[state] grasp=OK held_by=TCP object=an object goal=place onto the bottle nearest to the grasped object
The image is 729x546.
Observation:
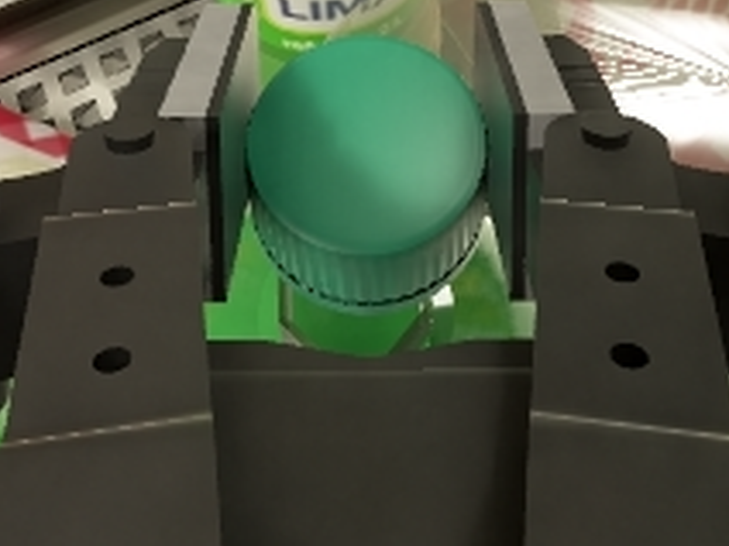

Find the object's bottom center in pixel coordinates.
(368, 194)
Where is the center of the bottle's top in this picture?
(353, 282)
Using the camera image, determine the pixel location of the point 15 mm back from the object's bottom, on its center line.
(366, 139)
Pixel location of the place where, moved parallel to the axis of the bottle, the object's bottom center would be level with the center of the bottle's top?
(370, 281)
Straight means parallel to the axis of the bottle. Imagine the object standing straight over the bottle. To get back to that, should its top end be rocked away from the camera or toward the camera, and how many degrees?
Toward the camera, 4 degrees.
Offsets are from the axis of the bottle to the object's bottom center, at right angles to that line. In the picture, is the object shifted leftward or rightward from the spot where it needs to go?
It's shifted rightward.
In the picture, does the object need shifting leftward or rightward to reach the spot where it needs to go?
It needs shifting leftward.
